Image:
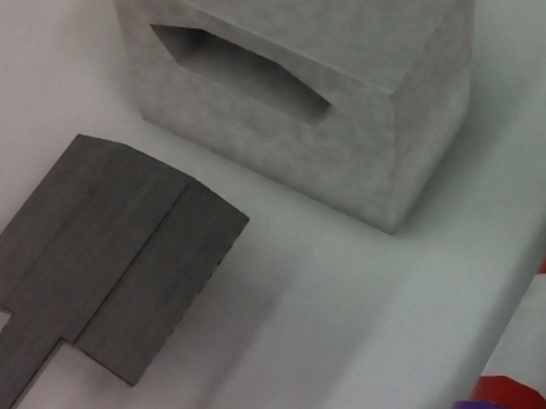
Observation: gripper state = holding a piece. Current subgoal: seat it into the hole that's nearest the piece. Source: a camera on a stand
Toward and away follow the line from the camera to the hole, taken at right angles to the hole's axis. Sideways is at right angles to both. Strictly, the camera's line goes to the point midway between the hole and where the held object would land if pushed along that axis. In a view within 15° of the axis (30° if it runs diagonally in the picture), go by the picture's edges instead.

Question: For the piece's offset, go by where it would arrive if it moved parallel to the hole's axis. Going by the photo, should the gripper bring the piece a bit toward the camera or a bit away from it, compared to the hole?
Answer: A bit toward the camera, 10.7 mm.
